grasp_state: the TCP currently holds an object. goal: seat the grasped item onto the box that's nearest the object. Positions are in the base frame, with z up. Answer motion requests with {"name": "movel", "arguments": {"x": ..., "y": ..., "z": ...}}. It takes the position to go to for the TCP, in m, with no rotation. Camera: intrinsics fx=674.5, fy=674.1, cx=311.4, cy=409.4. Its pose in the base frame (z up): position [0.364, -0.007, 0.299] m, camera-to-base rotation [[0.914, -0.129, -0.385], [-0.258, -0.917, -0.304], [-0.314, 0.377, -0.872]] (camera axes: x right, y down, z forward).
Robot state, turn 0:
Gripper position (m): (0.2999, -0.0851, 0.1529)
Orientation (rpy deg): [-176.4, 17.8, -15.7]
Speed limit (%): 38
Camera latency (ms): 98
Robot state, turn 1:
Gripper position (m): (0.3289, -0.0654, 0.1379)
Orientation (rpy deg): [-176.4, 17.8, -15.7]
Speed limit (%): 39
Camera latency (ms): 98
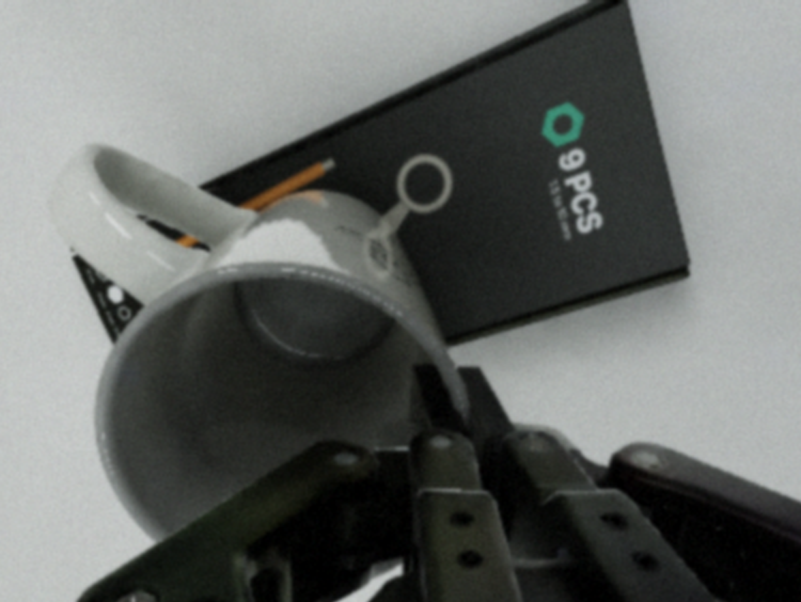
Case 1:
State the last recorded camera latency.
98 ms

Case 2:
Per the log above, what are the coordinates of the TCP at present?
(0.3289, -0.0654, 0.1379)

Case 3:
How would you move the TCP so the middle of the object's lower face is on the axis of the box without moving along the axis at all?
{"name": "movel", "arguments": {"x": 0.3317, "y": -0.0605, "z": 0.1379}}

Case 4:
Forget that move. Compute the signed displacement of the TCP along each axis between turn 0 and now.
(0.0290, 0.0197, -0.0150)
